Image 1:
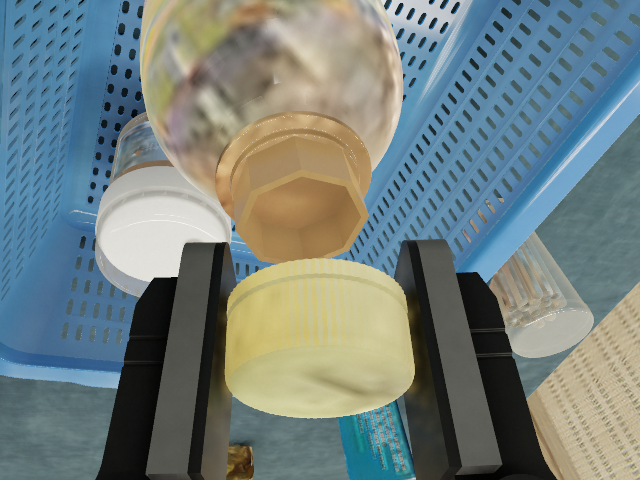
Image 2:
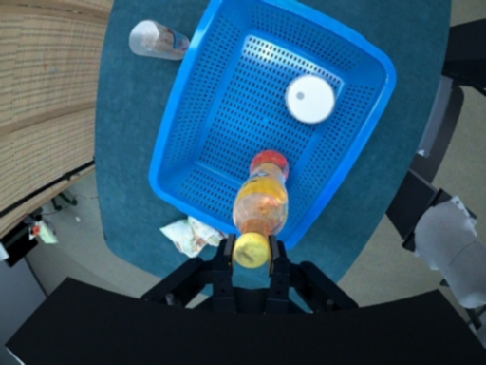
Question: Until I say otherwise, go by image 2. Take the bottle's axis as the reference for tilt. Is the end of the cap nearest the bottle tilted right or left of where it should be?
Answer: left
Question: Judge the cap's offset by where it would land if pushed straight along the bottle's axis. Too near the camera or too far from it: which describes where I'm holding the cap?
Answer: Too near the camera.
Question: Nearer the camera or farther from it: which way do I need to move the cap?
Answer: Farther from it.
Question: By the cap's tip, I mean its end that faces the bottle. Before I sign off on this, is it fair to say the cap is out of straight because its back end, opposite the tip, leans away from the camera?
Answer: No
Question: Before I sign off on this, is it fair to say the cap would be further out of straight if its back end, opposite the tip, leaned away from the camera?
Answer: No
